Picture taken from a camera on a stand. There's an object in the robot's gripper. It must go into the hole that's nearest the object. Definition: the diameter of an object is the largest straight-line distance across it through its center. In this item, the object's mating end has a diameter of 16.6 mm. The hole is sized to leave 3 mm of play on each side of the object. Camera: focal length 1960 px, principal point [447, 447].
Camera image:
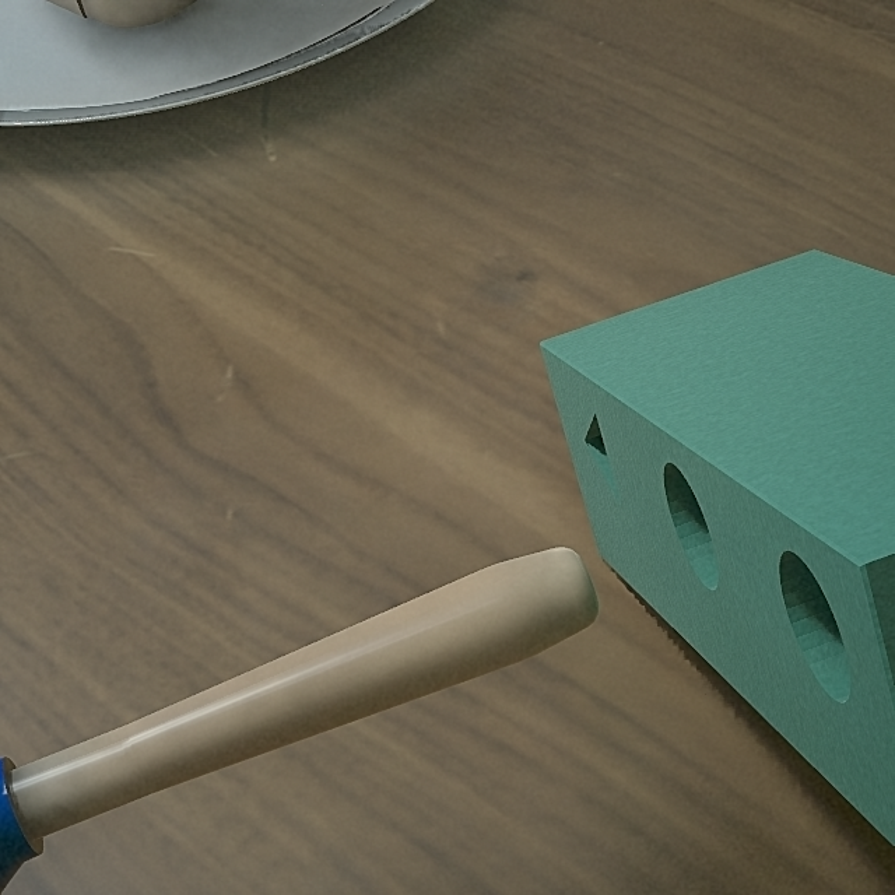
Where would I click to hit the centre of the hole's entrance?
[690, 526]
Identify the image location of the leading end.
[589, 580]
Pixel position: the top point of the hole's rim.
[667, 462]
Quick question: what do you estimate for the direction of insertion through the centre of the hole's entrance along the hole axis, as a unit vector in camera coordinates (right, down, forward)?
[0.94, -0.32, 0.13]
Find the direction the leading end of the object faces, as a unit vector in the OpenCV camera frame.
[0.93, -0.37, 0.05]
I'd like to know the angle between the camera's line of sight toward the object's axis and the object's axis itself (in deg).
85
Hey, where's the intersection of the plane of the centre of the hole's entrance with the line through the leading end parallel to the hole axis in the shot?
[692, 543]
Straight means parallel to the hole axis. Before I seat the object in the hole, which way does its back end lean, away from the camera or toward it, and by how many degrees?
Away from the camera, by 5 degrees.
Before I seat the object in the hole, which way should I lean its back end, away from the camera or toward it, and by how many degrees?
Toward the camera, by 5 degrees.
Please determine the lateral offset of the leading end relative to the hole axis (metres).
0.0039
